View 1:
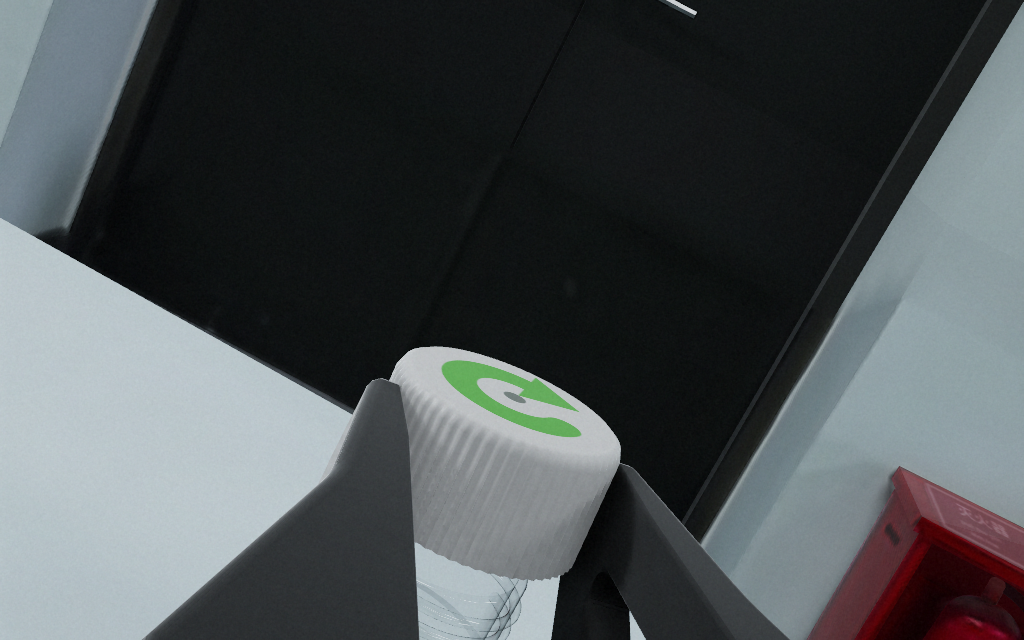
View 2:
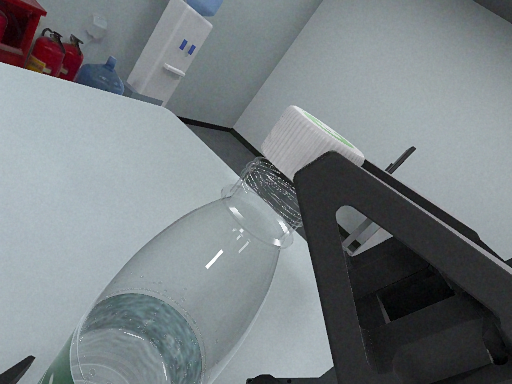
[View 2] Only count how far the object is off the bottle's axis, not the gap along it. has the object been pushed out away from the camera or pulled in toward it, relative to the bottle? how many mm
pushed out away from the camera, 1.5 mm
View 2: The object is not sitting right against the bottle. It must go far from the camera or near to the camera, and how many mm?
Near to the camera, by 1.5 mm.
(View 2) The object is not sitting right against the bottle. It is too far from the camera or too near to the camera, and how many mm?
Too far from the camera, by 1.5 mm.
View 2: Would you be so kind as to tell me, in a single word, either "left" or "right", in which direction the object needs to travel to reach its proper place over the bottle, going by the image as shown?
left
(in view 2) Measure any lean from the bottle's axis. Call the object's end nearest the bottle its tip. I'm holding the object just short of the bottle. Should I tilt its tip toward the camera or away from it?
Toward the camera.
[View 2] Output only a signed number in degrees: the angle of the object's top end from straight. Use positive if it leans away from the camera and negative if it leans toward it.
-3.1
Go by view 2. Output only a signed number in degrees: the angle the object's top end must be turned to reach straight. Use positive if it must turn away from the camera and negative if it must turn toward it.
3.1
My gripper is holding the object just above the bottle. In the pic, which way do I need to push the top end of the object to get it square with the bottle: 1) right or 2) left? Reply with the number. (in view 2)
1
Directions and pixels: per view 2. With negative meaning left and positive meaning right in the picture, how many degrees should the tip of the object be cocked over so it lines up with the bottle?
-3.4°
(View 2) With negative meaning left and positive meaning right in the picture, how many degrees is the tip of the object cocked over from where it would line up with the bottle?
3.4°
